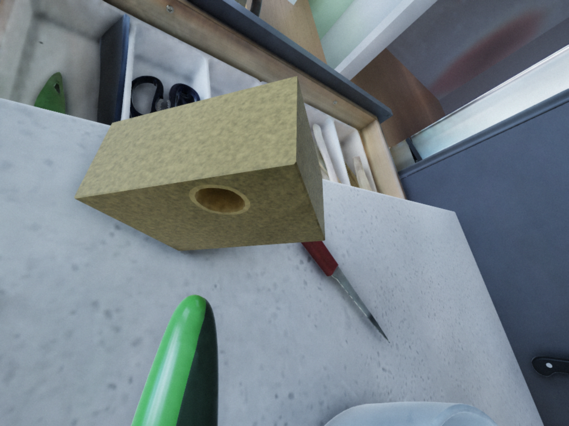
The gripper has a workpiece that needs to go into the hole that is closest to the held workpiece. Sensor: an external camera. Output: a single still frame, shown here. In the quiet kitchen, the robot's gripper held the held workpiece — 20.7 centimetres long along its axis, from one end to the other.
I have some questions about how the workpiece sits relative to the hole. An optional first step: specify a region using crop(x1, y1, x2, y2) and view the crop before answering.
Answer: crop(70, 106, 390, 426)
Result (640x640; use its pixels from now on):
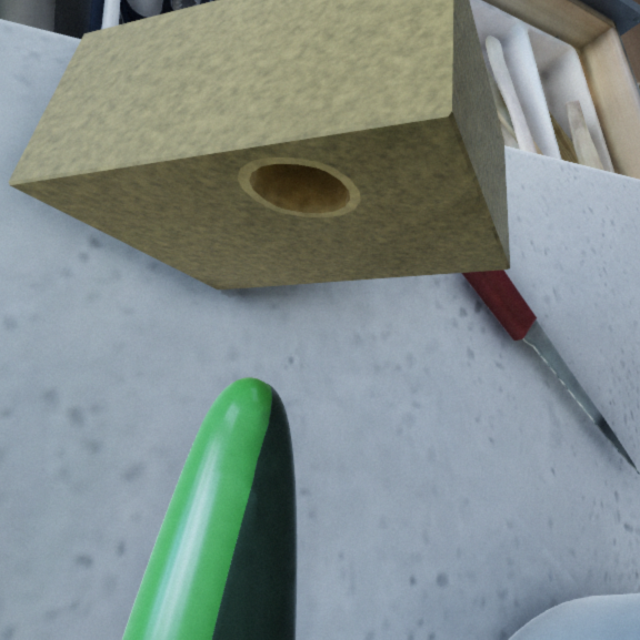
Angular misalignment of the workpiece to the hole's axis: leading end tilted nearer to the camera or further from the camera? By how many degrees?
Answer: 1° nearer
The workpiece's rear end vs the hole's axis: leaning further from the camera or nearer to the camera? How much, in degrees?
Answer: 1° further
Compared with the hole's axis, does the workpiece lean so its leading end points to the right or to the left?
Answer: Left
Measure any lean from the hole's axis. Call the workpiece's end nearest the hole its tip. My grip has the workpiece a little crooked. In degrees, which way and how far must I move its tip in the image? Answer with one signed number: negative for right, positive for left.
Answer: -2°
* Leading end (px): (252, 377)
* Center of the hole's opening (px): (300, 190)
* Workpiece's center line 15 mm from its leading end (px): (231, 506)
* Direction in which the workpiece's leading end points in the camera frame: [0.01, -0.90, 0.44]
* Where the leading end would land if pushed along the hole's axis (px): (289, 189)
